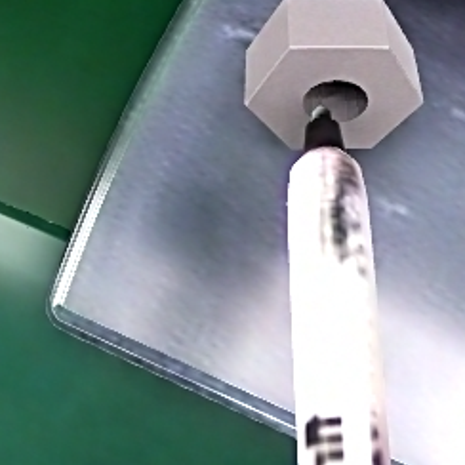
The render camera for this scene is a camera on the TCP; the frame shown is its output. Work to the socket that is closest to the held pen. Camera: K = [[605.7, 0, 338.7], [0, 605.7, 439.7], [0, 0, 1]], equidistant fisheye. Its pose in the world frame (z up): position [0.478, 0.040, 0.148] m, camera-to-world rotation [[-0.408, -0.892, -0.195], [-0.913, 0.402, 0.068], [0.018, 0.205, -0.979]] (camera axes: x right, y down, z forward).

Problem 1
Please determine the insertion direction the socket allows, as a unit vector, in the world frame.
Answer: [0.86, -0.32, -0.39]

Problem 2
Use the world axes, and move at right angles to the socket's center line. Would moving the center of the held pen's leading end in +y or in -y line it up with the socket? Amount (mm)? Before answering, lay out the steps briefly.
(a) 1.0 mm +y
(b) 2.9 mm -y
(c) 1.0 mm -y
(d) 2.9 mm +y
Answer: Move right ≈ 3.3 mm, along [-0.34, -0.94, 0.03]
Move away from the camera ≈ 1.7 mm, along [-0.38, 0.11, -0.92]
y: 3.3 × -0.94 + 1.7 × 0.11 = -2.9 mm
Answer: b

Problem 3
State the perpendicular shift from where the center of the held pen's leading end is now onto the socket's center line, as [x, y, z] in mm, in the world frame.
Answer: [-1.8, -2.9, -1.5]
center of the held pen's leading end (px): [321, 107]
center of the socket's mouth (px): [335, 102]
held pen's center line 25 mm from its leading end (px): [327, 195]
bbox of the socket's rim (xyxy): [302, 80, 367, 123]
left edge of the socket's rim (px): [302, 105]
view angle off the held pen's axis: 48 degrees
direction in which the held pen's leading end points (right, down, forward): [-0.06, -0.98, 0.18]
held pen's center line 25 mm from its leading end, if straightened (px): [327, 195]
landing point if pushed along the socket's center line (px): [320, 98]
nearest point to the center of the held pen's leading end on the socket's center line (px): [336, 111]
